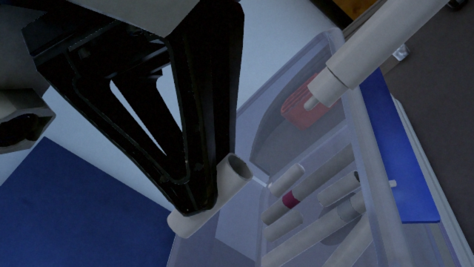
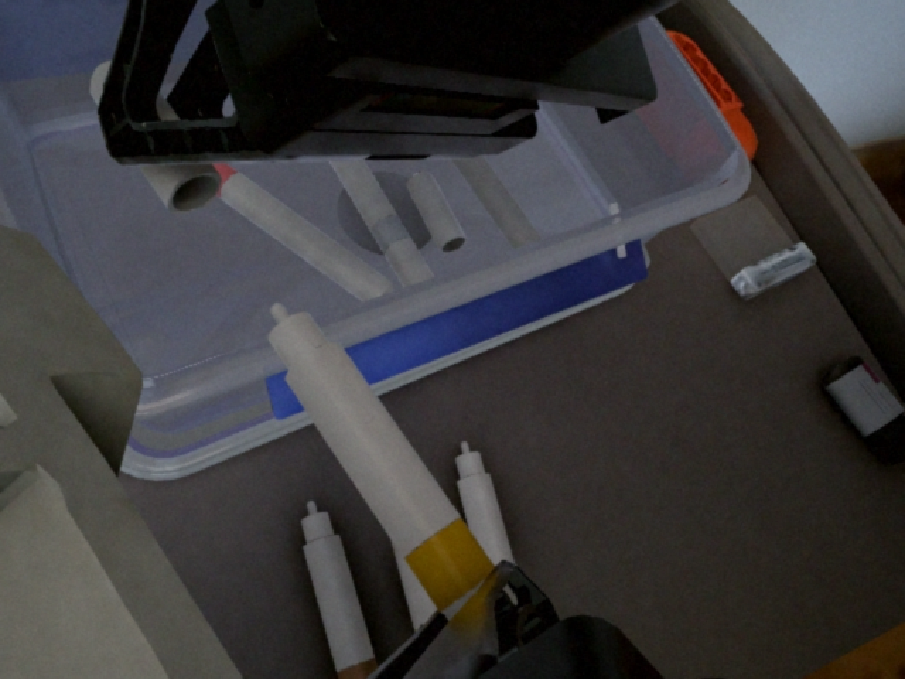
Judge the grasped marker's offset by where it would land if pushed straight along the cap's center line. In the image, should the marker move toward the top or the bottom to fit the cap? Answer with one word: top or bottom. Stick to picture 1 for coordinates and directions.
top
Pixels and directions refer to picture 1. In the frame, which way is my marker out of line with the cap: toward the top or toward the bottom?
bottom
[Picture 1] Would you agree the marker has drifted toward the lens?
No
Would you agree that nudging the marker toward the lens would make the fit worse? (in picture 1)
No
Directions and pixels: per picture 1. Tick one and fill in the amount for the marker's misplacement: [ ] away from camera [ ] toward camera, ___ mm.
Away from camera, 1.5 mm
